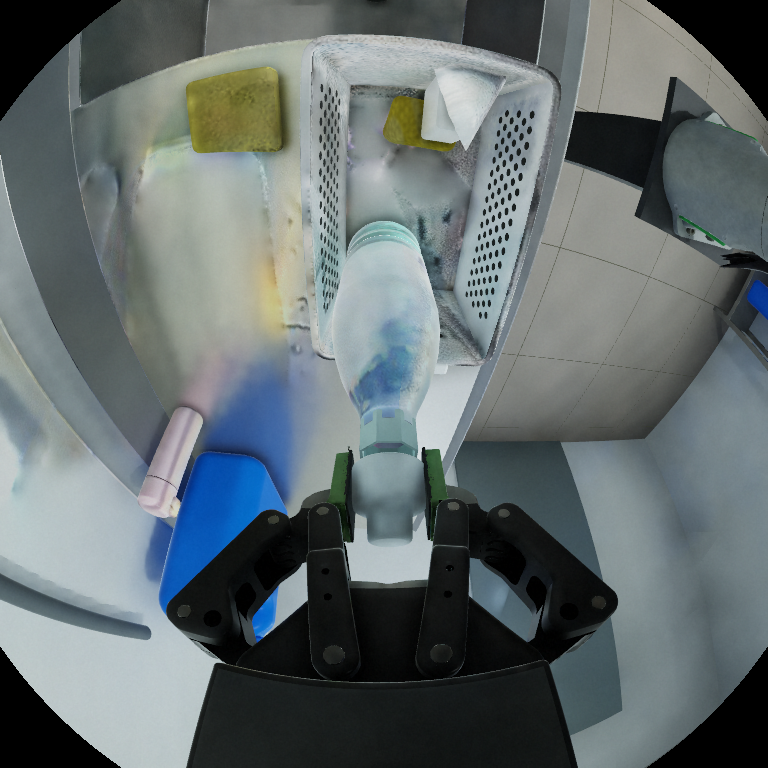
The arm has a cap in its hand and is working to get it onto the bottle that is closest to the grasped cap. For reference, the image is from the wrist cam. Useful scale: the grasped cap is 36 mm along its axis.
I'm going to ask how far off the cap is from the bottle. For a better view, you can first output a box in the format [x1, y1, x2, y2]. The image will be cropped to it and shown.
[320, 400, 500, 580]
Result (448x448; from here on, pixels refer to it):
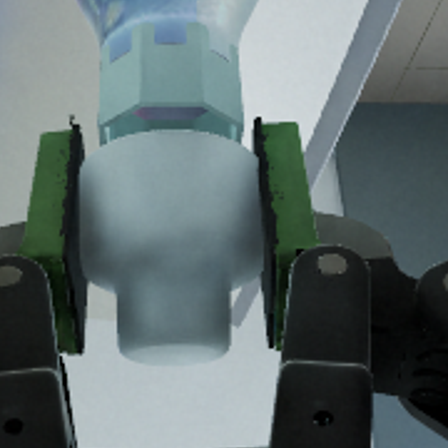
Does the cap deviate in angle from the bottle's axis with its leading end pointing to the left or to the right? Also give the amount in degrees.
0°
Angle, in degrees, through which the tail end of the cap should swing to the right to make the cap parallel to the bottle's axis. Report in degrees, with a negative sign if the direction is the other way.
0
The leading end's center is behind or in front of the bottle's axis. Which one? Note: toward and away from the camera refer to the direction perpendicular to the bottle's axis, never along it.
Behind
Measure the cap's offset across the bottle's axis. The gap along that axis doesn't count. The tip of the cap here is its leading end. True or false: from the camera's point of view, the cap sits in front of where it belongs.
False
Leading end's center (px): (170, 171)
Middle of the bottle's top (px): (170, 142)
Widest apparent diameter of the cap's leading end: 182 px
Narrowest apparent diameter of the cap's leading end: 83 px
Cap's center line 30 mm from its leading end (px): (173, 323)
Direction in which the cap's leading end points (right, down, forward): [-0.01, -0.74, 0.67]
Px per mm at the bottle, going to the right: 5.2
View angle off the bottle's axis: 58°
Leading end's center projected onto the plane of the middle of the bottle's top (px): (170, 147)
